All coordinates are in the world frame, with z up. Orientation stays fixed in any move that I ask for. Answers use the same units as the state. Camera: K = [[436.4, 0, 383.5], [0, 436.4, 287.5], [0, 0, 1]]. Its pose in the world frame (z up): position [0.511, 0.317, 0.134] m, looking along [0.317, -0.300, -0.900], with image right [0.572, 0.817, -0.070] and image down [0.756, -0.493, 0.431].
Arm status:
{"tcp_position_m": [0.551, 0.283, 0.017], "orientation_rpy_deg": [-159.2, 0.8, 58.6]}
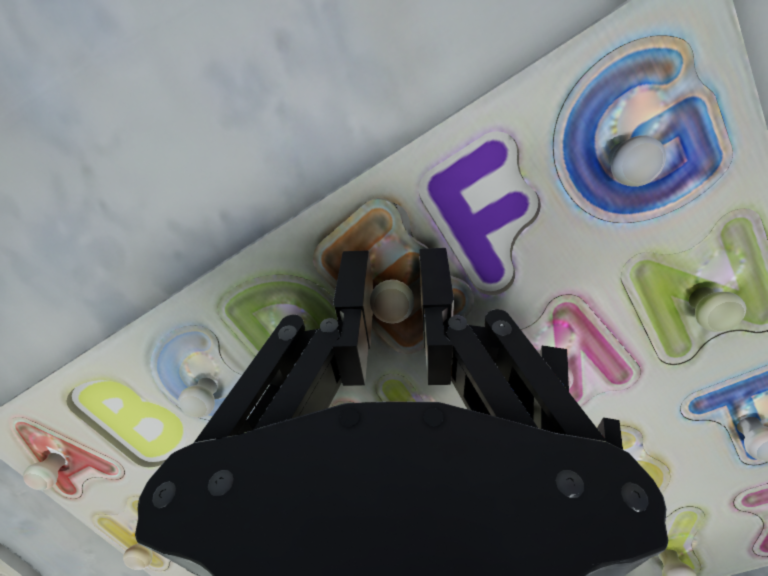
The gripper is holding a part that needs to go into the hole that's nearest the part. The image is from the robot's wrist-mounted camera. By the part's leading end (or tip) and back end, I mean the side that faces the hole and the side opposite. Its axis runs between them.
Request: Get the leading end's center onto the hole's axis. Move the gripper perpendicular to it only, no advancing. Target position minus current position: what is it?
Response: [0.002, -0.002, 0.000]
